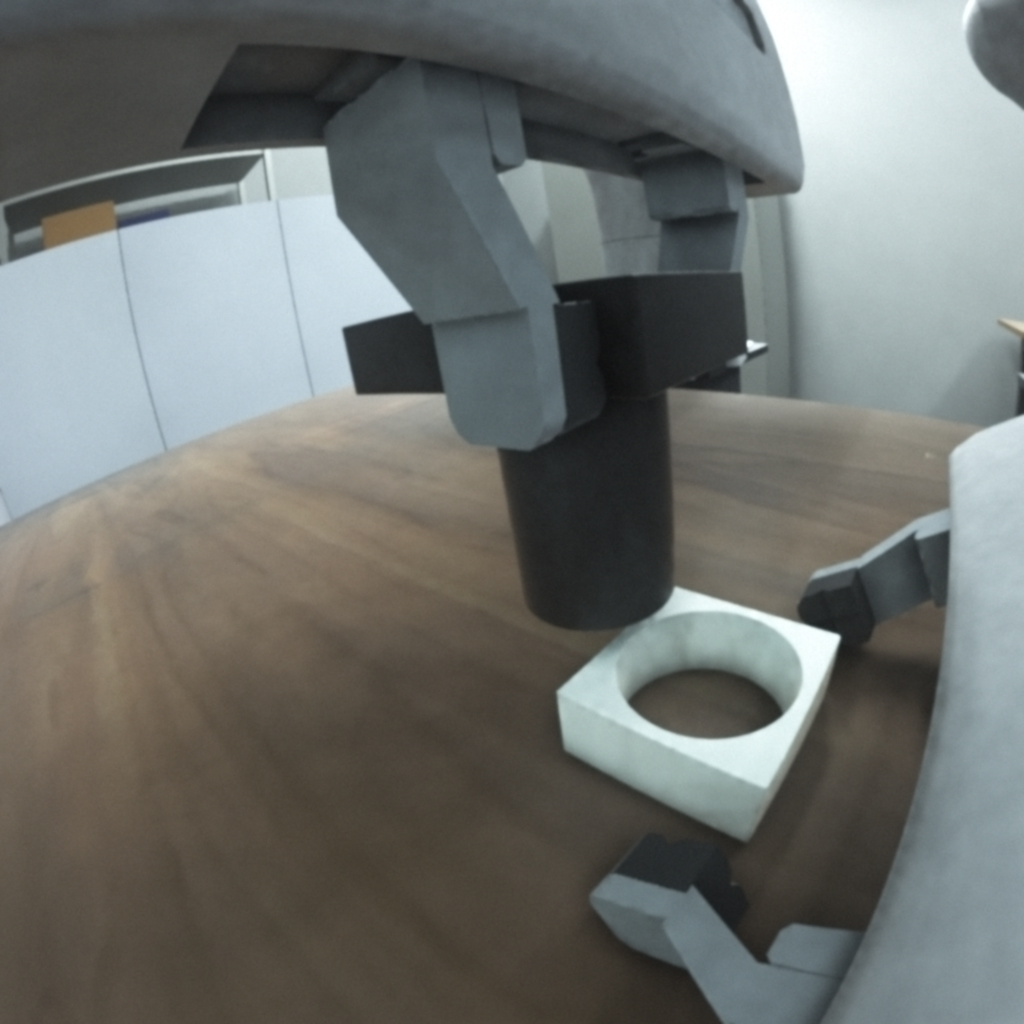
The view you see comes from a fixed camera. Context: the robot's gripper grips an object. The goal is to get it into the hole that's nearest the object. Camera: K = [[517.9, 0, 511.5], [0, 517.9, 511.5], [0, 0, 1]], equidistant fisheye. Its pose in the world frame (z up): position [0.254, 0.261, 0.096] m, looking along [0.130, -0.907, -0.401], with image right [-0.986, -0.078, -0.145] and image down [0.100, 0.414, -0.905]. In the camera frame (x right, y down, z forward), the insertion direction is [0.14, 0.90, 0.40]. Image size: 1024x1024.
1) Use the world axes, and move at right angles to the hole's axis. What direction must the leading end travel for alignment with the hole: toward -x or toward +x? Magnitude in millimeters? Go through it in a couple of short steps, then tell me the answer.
Move to the right ≈ 25.3 mm, along [-0.99, 0.15, 0.00]
Move further from the camera ≈ -17.7 mm, along [-0.15, -0.99, 0.00]
x: 25.3 × -0.99 + -17.7 × -0.15 = -22.4 mm
=> 22.4 mm -x

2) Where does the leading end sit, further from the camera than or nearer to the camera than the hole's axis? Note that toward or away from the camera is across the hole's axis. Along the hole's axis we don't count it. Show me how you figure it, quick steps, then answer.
Leading end at (598, 586), hole at (710, 666)
Gap along the axis ≈ 9.7 mm
Pushed straight in, it lands at (601, 619)
Its miss has a component of 48.8 px further from the camera
Scale that way ≈ 2.75 px/mm
Offset = 48.8 / 2.75 = 17.7 mm
=> further

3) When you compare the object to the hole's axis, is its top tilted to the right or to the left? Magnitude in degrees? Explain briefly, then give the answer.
Leading end at (598, 586)
50 mm back along its center line: (575, 372)
If it were straight, that would be at (578, 372)
The difference has a component of 3.2 px to the left
At about 4.98 px/mm, that's 3.2 / 4.98 = 0.6 mm
Its top leans asin(0.6 / 50) = 1° that way, so its leading end points to the right
=> 1° left

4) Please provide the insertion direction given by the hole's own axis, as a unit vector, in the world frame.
[0.00, 0.00, -1.00]

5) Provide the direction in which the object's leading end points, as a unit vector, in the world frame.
[-0.01, 0.01, -1.00]
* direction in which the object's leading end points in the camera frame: [0.16, 0.91, 0.39]
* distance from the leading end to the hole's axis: 30.8 mm
